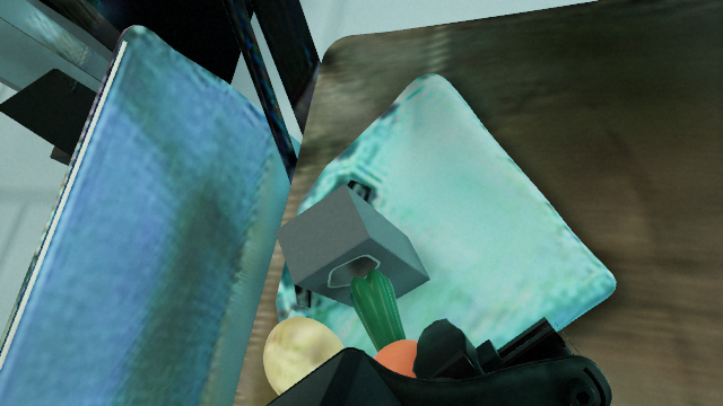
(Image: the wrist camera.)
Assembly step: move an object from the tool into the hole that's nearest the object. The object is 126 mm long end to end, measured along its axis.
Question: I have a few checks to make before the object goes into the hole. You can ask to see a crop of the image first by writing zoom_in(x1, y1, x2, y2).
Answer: zoom_in(260, 190, 450, 380)
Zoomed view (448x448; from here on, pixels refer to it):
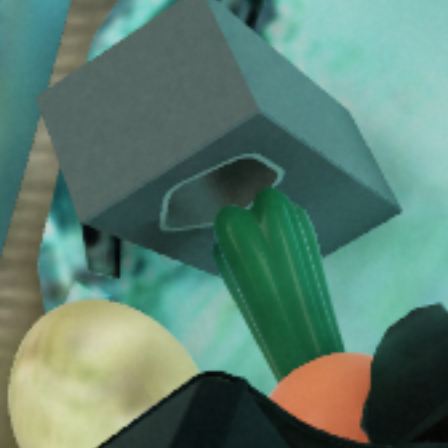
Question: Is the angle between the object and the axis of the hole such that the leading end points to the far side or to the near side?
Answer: far side
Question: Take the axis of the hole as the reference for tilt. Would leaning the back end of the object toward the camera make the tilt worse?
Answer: Yes
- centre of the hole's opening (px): (220, 194)
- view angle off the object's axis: 57°
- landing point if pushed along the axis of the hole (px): (238, 185)
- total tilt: 10°
